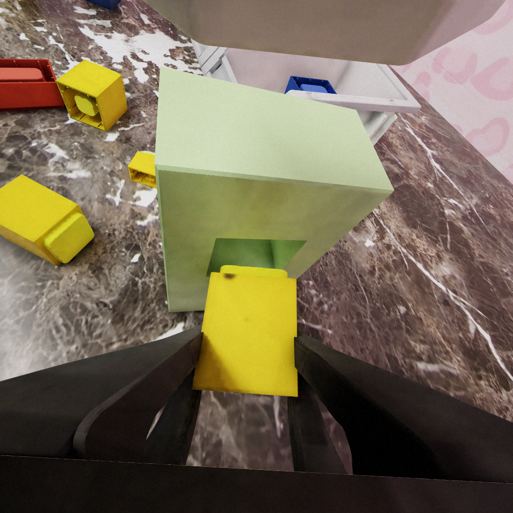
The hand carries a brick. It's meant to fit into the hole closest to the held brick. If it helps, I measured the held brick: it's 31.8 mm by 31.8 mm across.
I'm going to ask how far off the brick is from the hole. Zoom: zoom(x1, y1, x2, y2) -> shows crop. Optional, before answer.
zoom(70, 200, 350, 480)
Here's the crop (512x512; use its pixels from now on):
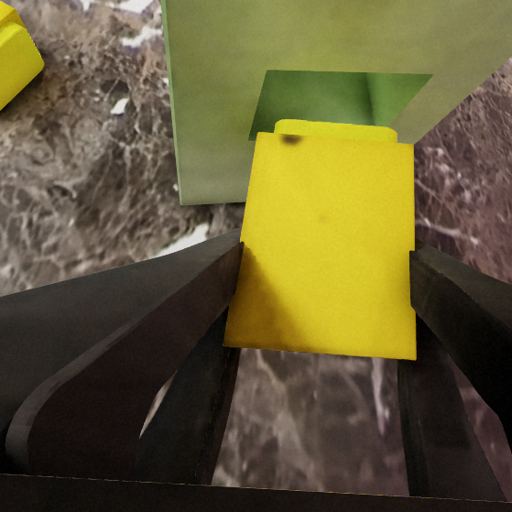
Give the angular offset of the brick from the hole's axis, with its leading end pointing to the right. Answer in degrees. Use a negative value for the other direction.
11.2
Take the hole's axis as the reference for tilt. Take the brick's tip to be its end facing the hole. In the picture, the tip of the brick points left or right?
right
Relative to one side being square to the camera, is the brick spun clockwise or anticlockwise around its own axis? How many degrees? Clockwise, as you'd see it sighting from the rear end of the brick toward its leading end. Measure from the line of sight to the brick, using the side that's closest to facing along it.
clockwise, 0.7 deg
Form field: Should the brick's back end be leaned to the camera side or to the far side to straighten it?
The back end should be leaned 2.9° to the far side.
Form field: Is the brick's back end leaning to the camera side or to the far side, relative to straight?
The back end leans 2.9° to the camera side.
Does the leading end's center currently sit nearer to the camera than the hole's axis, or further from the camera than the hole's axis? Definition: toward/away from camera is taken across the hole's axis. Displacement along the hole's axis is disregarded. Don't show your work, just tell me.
further
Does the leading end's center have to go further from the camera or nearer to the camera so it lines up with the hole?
nearer
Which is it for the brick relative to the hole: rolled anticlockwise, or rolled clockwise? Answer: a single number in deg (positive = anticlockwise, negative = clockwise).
12.9
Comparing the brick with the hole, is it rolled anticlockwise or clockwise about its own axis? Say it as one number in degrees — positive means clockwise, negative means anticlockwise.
-12.9
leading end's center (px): (334, 146)
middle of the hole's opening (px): (332, 110)
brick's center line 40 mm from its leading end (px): (319, 334)
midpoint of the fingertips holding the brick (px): (324, 263)
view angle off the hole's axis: 65.4 deg
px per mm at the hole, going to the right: 4.2
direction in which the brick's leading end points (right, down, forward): [0.06, -0.88, 0.47]
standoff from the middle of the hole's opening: 8.2 mm
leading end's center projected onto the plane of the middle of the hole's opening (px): (330, 115)
